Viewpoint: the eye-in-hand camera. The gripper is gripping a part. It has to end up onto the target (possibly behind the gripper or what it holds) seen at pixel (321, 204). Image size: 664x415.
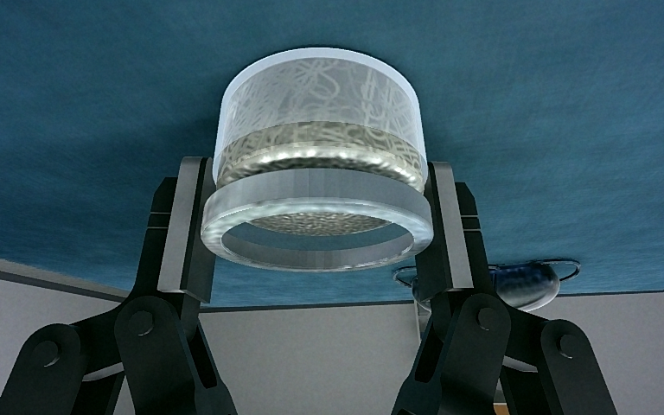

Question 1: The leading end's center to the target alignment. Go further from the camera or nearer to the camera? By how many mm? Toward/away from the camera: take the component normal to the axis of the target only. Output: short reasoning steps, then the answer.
Leading end at (318, 221), target at (321, 204)
Gap along the axis ≈ 2.9 mm
Pushed straight on, it lands at (318, 212)
Its miss has a component of 7.1 px further from the camera
Scale that way ≈ 1.39 px/mm
Offset = 7.1 / 1.39 = 5.1 mm
So: nearer, 5.1 mm
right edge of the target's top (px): (421, 205)
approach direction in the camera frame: [-0.01, -0.92, 0.40]
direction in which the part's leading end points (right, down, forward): [-0.02, -0.92, 0.39]
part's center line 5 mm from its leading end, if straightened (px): (318, 237)
